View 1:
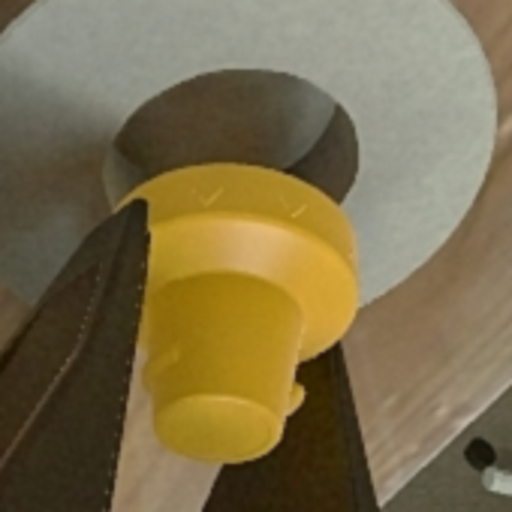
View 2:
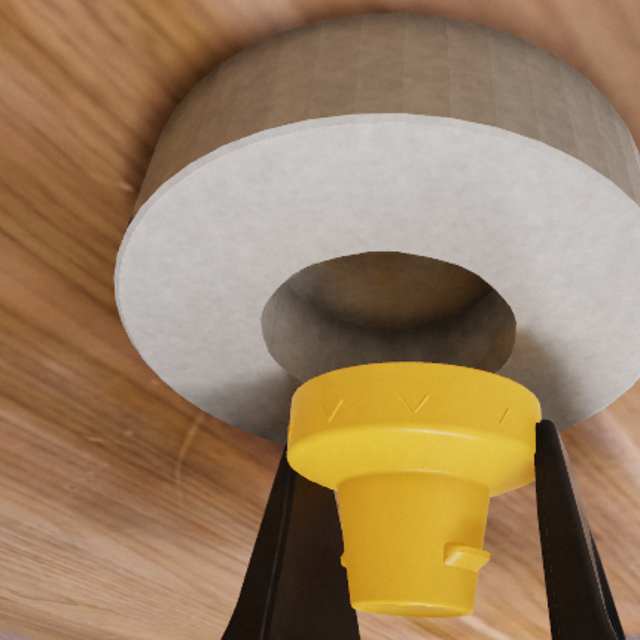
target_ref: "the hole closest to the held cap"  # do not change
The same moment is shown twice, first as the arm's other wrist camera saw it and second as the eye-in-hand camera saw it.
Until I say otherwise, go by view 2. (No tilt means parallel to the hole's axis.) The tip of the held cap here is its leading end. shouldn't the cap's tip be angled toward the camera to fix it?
no
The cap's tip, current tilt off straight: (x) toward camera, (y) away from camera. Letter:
x
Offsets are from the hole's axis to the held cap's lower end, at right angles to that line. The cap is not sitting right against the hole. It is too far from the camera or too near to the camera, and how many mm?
Too far from the camera, by 4.3 mm.
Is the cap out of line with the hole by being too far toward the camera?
No
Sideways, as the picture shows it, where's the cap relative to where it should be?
Too far right
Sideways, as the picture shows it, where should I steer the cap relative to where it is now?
Further left
